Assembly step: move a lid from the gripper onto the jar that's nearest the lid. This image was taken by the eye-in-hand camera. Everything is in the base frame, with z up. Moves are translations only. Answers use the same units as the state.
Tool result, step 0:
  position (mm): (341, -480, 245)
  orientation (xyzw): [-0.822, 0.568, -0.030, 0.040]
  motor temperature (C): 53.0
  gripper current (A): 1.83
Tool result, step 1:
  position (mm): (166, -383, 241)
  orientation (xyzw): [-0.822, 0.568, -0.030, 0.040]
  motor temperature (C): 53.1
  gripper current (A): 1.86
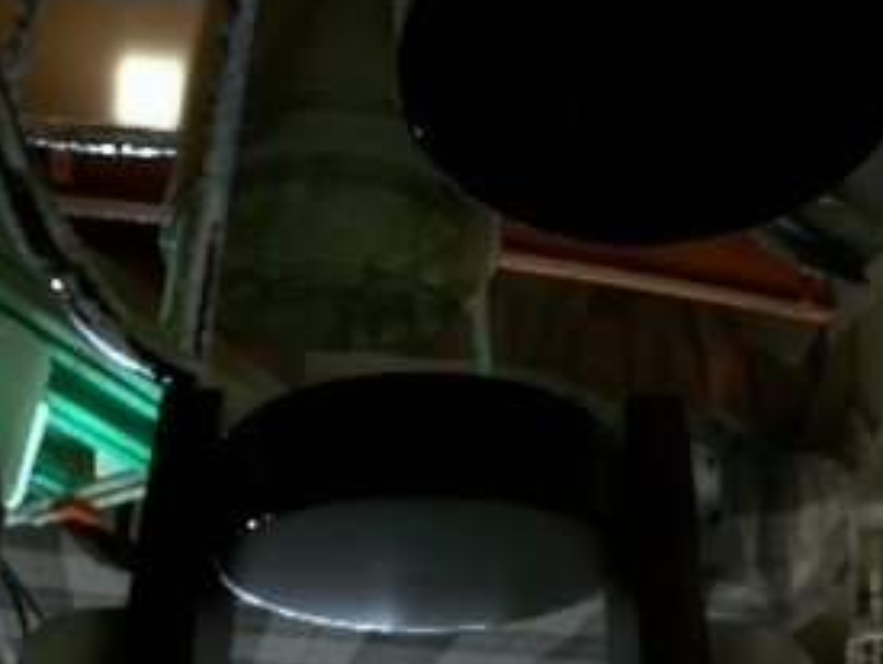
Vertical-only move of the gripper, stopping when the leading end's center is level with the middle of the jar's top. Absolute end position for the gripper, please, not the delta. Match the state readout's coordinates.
(166, -383, 214)
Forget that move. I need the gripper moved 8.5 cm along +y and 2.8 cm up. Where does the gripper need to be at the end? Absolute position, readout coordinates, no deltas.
(166, -298, 269)
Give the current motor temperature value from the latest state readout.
53.1 C
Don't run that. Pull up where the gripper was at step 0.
(341, -480, 245)
